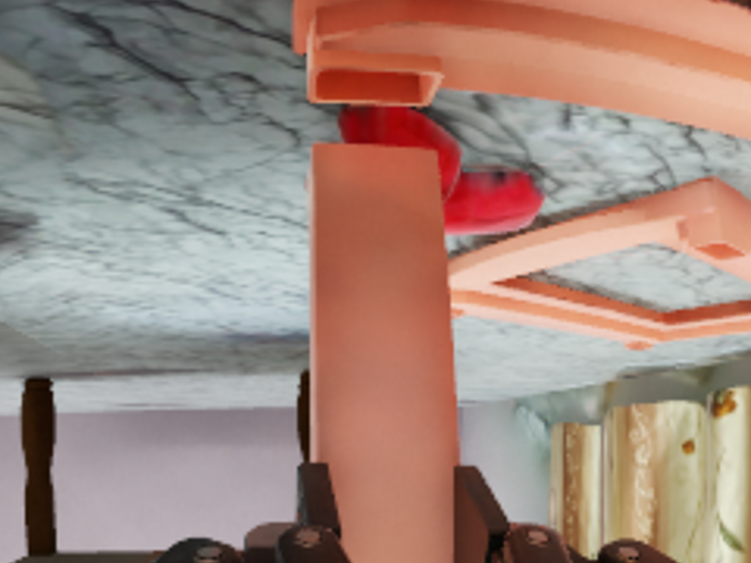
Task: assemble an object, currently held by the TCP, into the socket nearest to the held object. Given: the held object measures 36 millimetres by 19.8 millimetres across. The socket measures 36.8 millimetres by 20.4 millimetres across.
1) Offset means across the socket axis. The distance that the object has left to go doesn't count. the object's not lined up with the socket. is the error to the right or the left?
to the left
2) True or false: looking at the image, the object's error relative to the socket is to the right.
False
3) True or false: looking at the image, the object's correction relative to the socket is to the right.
True
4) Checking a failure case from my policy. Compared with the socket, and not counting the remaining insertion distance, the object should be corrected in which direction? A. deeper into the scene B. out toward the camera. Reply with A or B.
A
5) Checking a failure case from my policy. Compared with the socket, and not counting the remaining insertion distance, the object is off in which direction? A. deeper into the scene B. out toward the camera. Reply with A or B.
B
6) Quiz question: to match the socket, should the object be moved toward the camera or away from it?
Away from it
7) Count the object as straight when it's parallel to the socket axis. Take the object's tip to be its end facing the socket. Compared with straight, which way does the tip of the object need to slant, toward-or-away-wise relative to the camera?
Toward the camera
